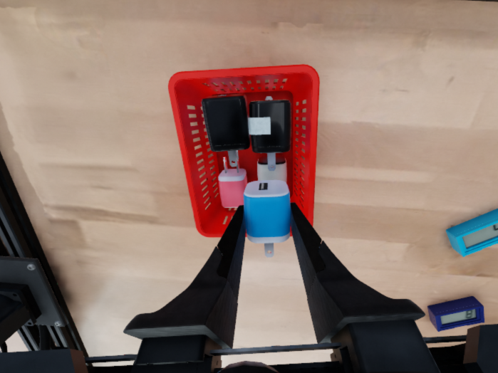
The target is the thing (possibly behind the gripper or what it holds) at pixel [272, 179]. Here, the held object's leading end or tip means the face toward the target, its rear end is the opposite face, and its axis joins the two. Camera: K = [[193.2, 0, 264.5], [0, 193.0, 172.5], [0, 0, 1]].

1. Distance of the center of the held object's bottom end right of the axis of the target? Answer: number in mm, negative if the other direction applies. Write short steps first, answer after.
Leading end at (267, 199), target at (272, 179)
Gap along the axis ≈ 39.9 mm
Pushed straight on, it lands at (268, 180)
Its miss has a component of 3.5 px left
Scale that way ≈ 1.04 px/mm
Offset = 3.5 / 1.04 = 3.4 mm
=> -3.4
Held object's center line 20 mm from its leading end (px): (267, 212)
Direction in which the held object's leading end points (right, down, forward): [0.02, -0.30, 0.95]
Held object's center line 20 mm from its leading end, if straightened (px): (266, 214)
